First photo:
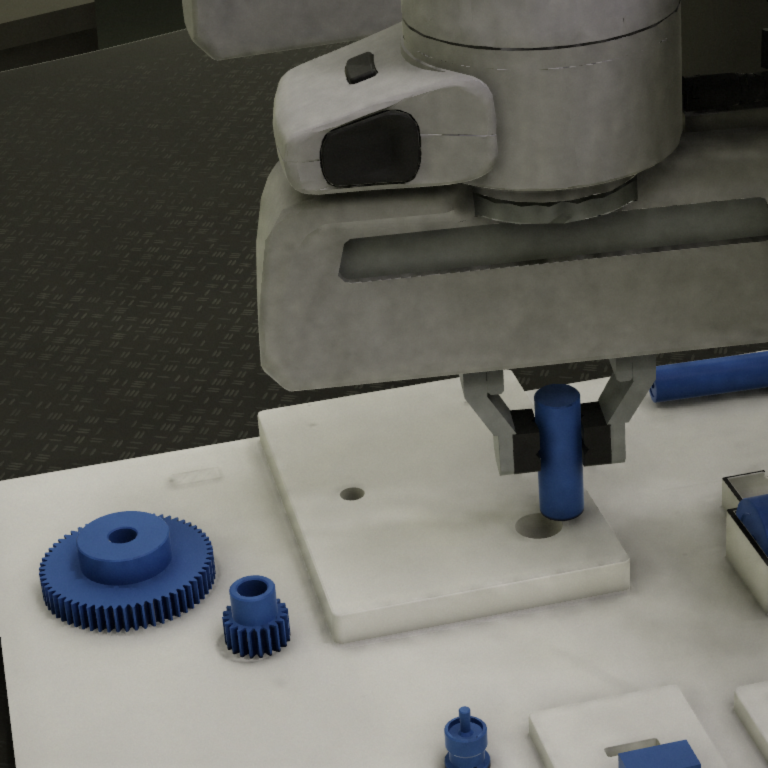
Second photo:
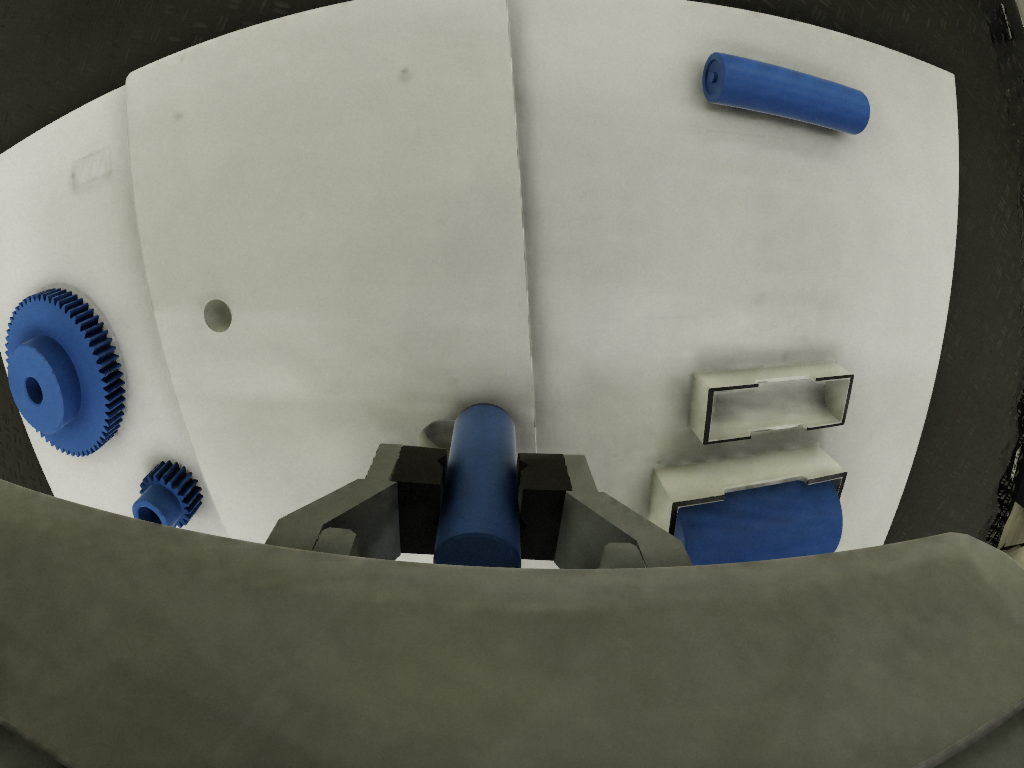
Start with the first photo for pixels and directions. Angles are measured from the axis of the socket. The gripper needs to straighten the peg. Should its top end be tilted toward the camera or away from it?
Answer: away
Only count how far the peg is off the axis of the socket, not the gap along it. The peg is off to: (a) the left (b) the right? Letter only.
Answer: b
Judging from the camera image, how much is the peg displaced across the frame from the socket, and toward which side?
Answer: 8 mm toward the right
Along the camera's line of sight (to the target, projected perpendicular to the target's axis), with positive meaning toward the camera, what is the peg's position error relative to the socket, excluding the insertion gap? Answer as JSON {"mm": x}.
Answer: {"mm": -8}
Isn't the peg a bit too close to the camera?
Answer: No
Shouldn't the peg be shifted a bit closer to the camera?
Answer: Yes
